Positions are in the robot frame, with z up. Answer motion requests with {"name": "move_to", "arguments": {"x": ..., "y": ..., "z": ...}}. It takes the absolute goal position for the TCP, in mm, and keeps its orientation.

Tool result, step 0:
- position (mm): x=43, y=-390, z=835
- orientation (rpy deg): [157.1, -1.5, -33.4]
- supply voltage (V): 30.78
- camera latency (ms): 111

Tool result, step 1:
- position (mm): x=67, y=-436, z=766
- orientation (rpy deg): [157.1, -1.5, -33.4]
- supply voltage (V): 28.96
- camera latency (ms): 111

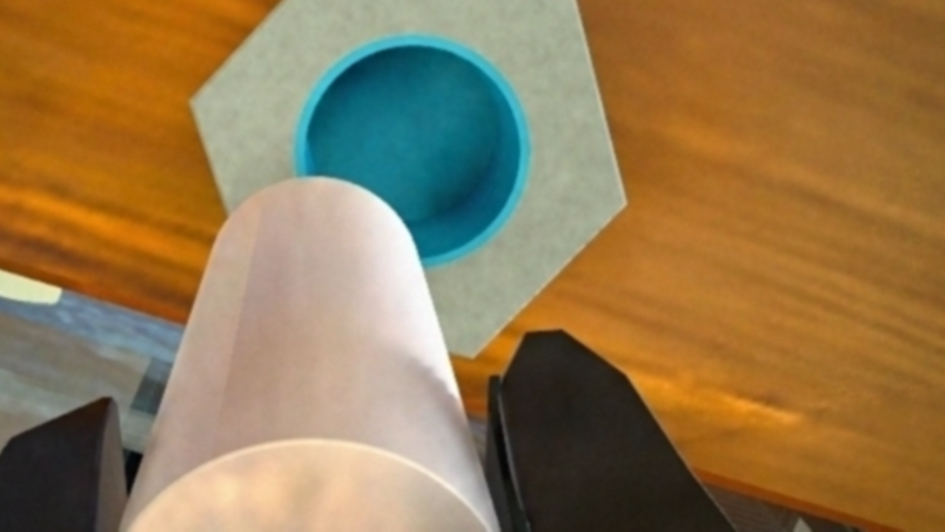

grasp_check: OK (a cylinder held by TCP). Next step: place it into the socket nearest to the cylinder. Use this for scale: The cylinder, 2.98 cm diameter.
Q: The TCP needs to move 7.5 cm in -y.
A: {"name": "move_to", "arguments": {"x": 67, "y": -511, "z": 766}}
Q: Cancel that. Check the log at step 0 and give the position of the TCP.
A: x=43, y=-390, z=835
